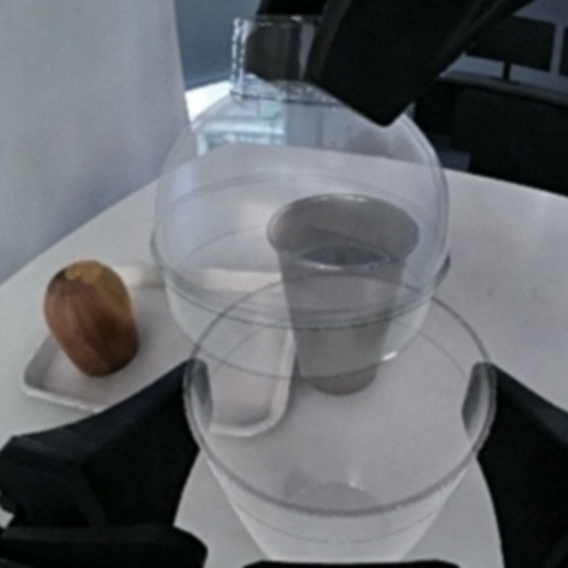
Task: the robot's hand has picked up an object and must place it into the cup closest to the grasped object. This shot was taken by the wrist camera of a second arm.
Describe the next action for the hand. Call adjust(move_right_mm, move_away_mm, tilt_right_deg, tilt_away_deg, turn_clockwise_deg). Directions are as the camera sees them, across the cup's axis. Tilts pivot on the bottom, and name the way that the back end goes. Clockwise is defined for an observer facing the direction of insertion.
adjust(11.8, -28.6, -5, -2, 0)
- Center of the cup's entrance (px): (340, 364)
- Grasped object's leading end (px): (298, 282)
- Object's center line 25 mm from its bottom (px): (303, 209)
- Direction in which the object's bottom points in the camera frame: [-0.09, 0.82, 0.57]
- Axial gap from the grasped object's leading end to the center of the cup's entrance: 6.7 mm
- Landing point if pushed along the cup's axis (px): (299, 298)
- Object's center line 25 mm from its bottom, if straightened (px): (294, 210)
